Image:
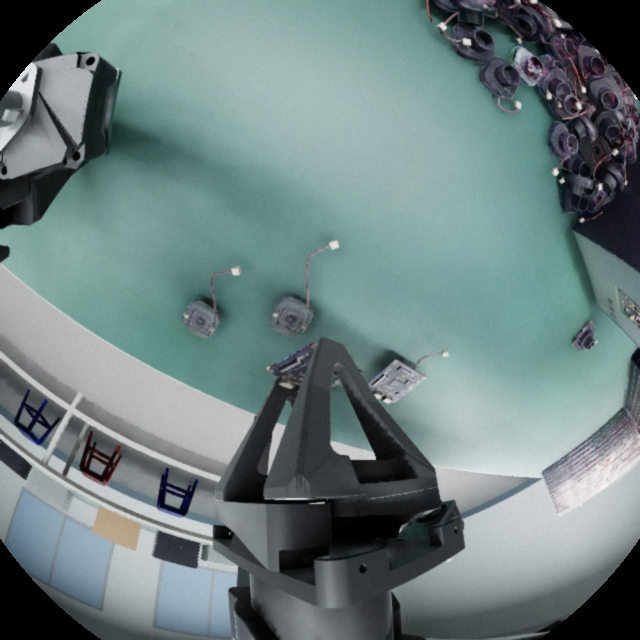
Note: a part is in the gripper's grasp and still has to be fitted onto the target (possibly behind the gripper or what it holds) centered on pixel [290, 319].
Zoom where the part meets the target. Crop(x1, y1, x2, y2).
crop(210, 250, 390, 430)
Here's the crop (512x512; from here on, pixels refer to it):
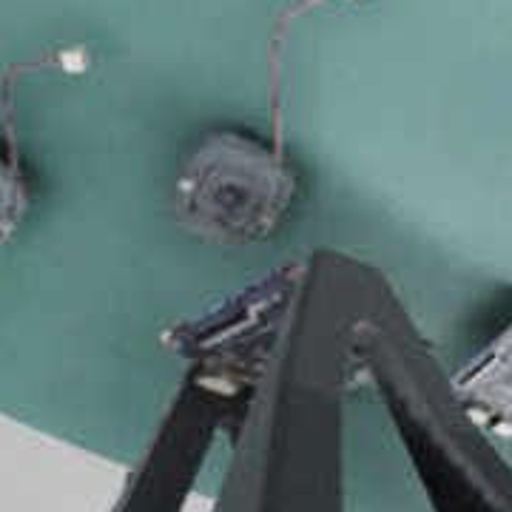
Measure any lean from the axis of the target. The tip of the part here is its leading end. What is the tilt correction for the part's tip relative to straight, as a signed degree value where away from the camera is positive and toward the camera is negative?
+12°
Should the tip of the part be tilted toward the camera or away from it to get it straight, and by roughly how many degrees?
Away from the camera, 12°
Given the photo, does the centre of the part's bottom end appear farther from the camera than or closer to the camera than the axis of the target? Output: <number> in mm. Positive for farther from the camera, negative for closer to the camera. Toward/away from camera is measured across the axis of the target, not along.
6.4
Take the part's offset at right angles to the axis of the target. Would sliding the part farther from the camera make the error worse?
Yes
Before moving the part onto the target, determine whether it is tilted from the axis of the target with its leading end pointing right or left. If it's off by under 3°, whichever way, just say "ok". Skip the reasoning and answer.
ok
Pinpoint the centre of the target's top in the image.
[229, 197]
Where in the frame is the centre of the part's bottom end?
[298, 340]
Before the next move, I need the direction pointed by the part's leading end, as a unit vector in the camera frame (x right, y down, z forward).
[0.02, -0.74, 0.67]
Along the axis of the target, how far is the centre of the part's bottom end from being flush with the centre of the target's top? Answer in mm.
36.4 mm
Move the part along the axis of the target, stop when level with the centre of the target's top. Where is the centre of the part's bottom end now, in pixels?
[297, 224]
